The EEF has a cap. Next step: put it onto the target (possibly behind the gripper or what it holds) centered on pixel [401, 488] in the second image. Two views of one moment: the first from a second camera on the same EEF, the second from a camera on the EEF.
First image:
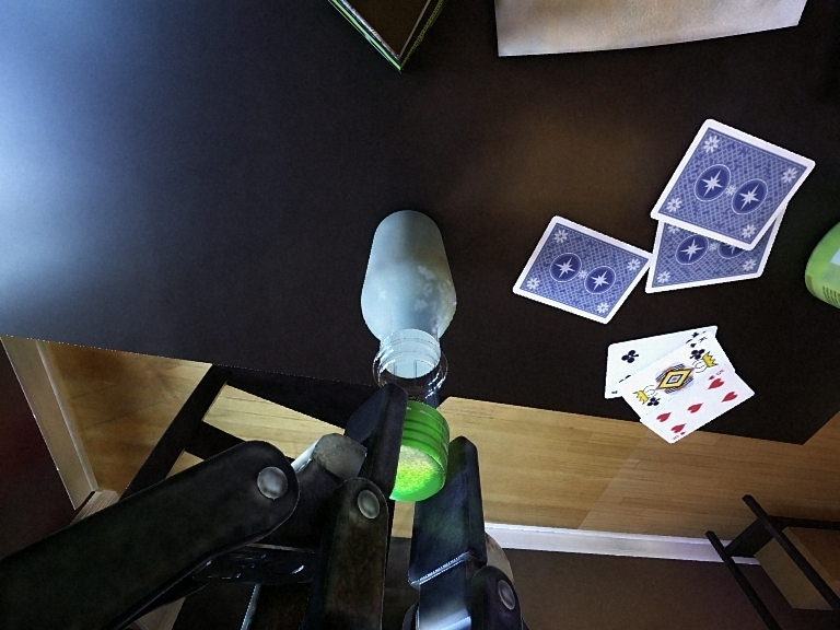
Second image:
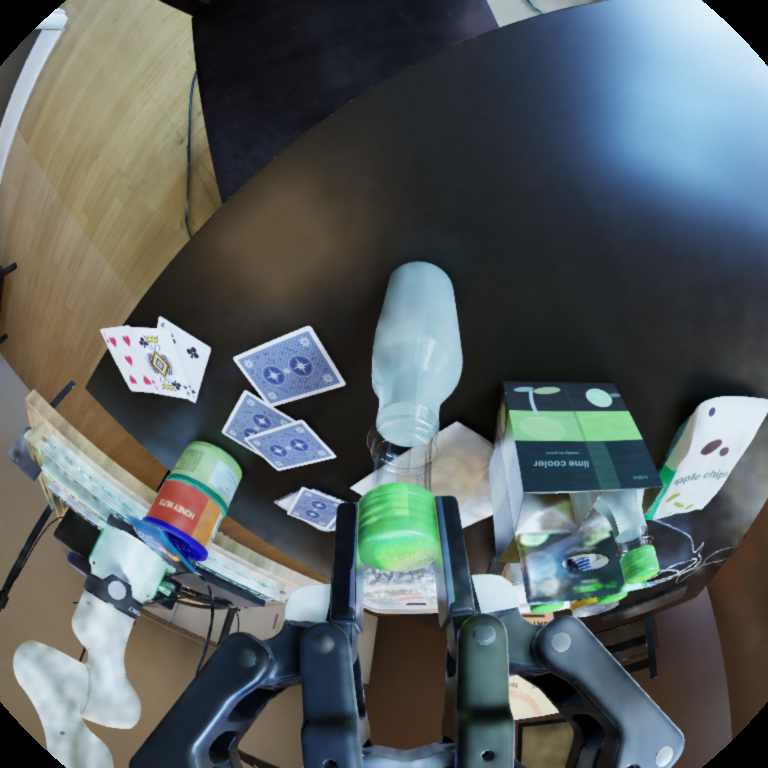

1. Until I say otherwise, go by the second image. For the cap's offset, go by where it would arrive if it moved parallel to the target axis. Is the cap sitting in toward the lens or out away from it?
in

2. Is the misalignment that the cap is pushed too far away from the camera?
No

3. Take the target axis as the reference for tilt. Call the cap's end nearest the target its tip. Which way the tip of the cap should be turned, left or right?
It should be turned to the right.

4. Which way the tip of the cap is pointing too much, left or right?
It points too much to the left.

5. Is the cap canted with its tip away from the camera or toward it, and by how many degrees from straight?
Tip away from the camera, 7°
